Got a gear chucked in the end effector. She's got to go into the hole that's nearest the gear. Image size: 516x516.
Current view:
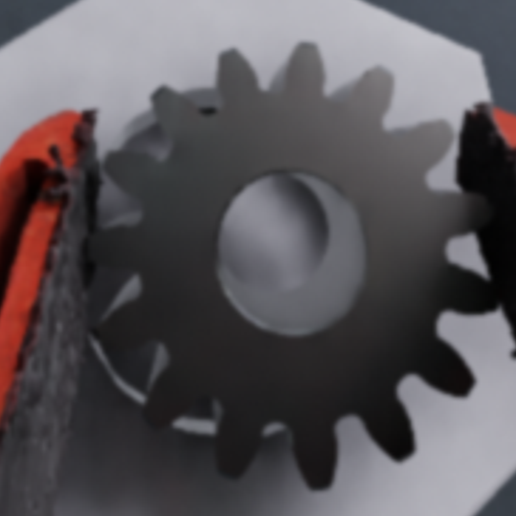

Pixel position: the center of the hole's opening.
[235, 246]

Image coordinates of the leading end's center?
[271, 230]

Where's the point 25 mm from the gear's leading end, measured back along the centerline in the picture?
[291, 249]

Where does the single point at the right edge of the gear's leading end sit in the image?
[432, 232]

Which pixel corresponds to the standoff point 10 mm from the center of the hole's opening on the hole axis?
[246, 240]

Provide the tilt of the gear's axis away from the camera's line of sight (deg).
6.2°

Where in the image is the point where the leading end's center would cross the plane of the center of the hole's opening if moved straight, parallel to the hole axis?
[263, 234]

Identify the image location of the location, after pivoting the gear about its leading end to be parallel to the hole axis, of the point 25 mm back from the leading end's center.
[315, 209]

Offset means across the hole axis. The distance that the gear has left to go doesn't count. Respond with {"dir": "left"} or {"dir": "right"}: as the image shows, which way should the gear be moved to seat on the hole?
{"dir": "left"}

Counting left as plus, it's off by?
-4 mm

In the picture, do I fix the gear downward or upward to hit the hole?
Fix it downward in the picture.

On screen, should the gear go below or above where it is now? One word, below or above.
below

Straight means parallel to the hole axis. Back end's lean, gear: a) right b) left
b

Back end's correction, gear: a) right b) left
a

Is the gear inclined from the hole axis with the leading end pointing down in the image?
No
